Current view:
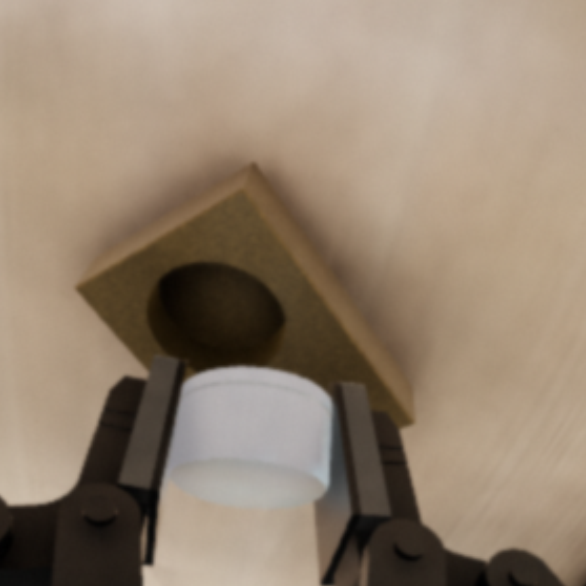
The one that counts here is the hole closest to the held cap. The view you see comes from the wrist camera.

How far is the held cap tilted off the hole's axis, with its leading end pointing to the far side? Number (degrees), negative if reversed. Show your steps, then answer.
Leading end at (255, 403)
10 mm back along its center line: (250, 449)
If it were straight, that would be at (247, 439)
The difference has a component of 11.1 px to the far side
At about 3.45 px/mm, that's 11.1 / 3.45 = 3.2 mm
Its tail end leans asin(3.2 / 10) = 19° that way, so its leading end points to the near side
Answer: -19
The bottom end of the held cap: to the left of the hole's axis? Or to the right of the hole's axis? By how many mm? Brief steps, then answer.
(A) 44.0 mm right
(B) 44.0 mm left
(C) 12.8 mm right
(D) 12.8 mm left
Leading end at (255, 403), hole at (214, 322)
Gap along the axis ≈ 23.2 mm
Pushed straight in, it lands at (269, 333)
Its miss has a component of 56.0 px right
Scale that way ≈ 4.38 px/mm
Offset = 56.0 / 4.38 = 12.8 mm
Answer: C
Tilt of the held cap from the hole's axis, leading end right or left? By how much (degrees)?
left, 7 degrees
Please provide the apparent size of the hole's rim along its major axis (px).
142 px
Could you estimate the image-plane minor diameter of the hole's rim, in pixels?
110 px
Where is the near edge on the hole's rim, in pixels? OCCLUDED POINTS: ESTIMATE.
(228, 264)
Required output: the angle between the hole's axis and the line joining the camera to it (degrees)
38 degrees
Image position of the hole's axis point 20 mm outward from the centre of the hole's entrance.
(195, 380)
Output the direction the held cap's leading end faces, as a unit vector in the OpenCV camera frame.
[0.09, -0.72, 0.69]
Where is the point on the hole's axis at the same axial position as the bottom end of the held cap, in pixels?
(192, 390)
